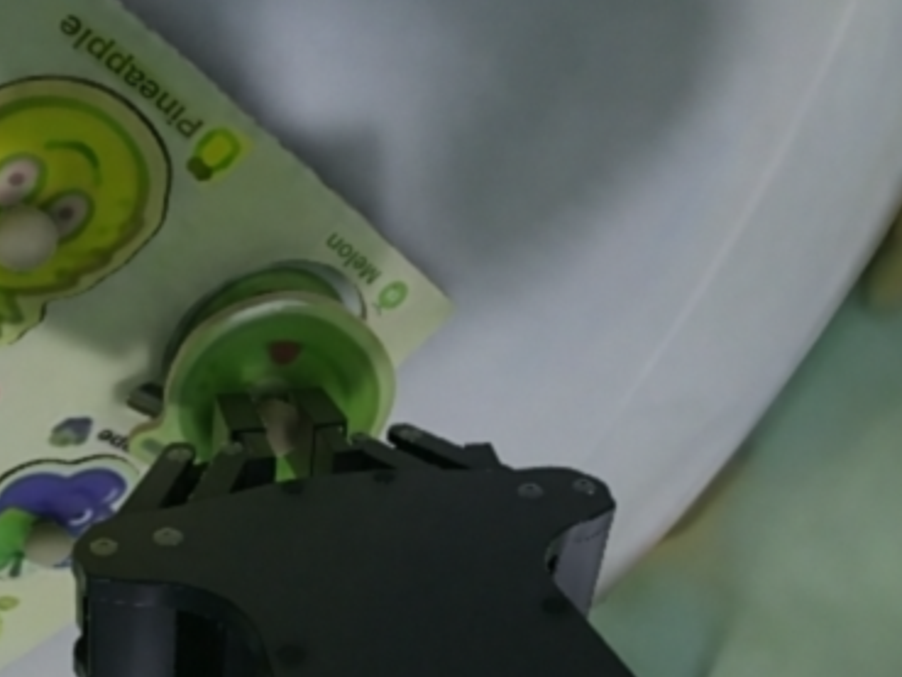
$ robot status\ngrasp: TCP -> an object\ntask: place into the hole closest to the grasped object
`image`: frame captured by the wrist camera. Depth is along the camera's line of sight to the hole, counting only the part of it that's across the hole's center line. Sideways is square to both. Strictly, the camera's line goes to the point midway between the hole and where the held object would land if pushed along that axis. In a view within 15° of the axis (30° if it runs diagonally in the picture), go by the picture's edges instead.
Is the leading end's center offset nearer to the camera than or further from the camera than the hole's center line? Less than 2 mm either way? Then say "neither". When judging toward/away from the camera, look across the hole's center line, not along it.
nearer

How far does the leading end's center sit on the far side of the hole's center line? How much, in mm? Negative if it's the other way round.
-3.5

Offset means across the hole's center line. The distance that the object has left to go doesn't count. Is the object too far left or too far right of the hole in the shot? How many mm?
Left, 3.0 mm

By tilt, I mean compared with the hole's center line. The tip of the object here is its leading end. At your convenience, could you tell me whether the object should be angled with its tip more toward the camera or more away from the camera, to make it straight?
Toward

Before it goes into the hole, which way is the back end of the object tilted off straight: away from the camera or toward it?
The back end is tilted 17° toward the camera.

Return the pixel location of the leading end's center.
(261, 416)

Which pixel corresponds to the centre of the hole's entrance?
(250, 367)

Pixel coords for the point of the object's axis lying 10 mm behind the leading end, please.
(270, 441)

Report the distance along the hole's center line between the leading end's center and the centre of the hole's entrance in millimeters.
17.3 mm

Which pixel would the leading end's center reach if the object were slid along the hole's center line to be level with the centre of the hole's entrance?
(234, 365)

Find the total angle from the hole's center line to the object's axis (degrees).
17°
